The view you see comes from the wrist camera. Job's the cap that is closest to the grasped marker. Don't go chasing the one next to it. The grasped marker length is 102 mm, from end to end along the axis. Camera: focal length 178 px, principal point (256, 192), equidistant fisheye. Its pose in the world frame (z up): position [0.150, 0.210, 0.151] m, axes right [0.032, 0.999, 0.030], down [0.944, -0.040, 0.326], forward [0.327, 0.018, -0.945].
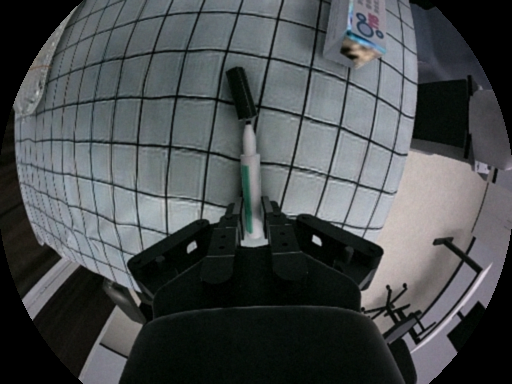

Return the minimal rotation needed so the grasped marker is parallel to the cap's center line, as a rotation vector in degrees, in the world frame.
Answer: [0, -1, 12]

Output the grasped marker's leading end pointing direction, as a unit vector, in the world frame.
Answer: [-1.00, -0.01, 0.01]

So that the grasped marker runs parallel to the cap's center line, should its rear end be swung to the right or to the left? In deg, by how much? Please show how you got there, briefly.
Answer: Leading end at (248, 120)
50 mm back along its center line: (251, 182)
If it were straight, that would be at (263, 180)
The difference has a component of 12.3 px to the left
At about 1.21 px/mm, that's 12.3 / 1.21 = 10.2 mm
Its rear end leans asin(10.2 / 50) = 12° that way, so its leading end points to the right
Answer: right, 12°

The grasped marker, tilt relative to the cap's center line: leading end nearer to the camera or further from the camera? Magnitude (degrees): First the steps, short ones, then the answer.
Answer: If it were straight, the grasped marker would be seen about 86° from end-on
It's seen about 87° from end-on
Its rear end leans 87 - 86 = 1° further from the camera, so its leading end points nearer to the camera
Answer: nearer, 1°

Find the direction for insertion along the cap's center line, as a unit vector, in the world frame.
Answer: [-0.98, -0.22, 0.00]

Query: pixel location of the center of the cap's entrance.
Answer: (248, 118)

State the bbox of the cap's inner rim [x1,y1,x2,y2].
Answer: [241, 116, 254, 119]

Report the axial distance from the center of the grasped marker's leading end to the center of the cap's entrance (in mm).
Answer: 2.0 mm

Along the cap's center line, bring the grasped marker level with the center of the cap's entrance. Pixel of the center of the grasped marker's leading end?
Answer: (247, 118)
